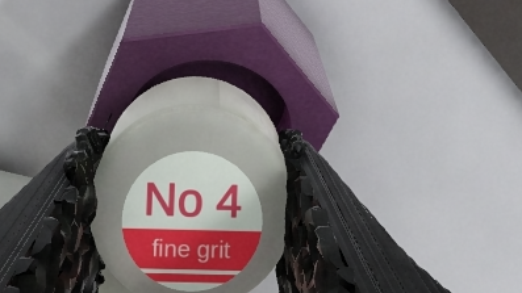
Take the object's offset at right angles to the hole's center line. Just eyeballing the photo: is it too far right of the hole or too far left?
It's too far left.

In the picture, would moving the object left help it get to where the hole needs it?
No

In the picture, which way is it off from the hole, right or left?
left

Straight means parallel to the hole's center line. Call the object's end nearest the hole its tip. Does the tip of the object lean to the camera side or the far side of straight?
It leans to the far side, by 19°.

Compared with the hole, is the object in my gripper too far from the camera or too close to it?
It's too close to the camera.

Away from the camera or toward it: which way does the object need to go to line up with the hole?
away
